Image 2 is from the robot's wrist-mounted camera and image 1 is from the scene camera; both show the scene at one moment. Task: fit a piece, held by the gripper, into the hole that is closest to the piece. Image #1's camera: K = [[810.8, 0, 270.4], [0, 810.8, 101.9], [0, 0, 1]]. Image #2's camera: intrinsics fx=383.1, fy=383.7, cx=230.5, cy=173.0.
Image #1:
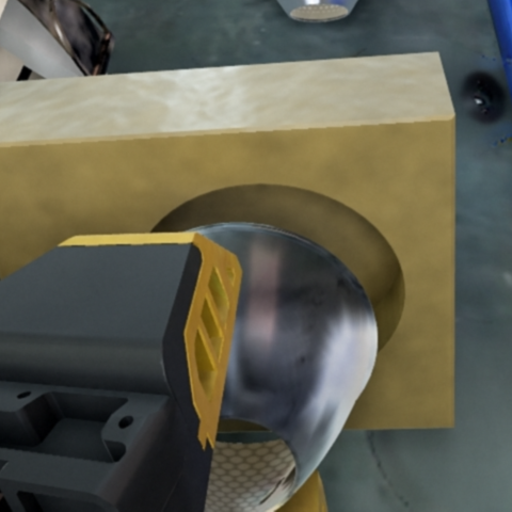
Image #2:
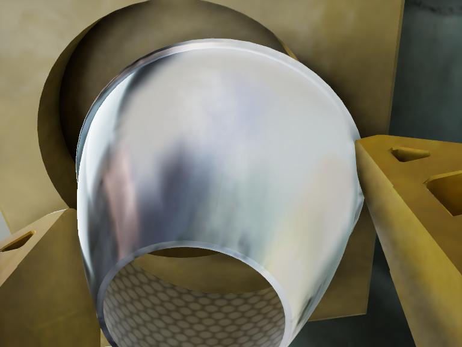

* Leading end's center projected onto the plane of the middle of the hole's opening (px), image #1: (243, 317)
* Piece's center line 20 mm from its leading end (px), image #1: (236, 392)
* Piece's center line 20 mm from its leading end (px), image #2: (210, 231)

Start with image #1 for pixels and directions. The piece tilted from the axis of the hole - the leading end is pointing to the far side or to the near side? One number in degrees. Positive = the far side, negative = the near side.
8.7
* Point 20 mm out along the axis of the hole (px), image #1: (263, 349)
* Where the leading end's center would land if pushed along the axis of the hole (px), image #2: (217, 172)

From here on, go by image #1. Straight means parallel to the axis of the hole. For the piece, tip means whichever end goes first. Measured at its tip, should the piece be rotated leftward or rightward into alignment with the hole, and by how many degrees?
Rightward, 2.1°

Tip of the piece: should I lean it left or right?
Right.
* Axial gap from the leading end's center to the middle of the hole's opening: 9.3 mm
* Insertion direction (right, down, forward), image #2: [-0.09, -0.48, 0.87]
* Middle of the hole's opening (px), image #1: (268, 295)

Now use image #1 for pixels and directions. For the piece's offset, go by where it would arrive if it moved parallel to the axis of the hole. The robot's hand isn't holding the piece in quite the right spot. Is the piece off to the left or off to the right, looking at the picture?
It's off to the left.

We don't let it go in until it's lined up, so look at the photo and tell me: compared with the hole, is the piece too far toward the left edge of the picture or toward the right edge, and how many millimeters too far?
Toward the left edge, 6.3 mm
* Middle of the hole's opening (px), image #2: (184, 150)

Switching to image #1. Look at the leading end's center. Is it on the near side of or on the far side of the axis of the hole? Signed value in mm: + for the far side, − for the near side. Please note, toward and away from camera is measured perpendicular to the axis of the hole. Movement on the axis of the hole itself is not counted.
9.6

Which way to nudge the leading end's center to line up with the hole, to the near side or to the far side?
Near side
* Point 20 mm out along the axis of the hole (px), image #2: (182, 187)
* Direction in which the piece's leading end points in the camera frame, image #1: [0.01, -0.36, 0.93]
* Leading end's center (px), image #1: (240, 342)
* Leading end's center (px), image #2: (218, 189)
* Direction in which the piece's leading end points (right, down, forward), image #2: [0.06, -0.43, 0.90]

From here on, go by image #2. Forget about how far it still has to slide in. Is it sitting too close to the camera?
No

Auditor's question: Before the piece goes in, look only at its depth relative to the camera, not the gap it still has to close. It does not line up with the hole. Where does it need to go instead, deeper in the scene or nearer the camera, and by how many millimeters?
Nearer the camera, 7.3 mm
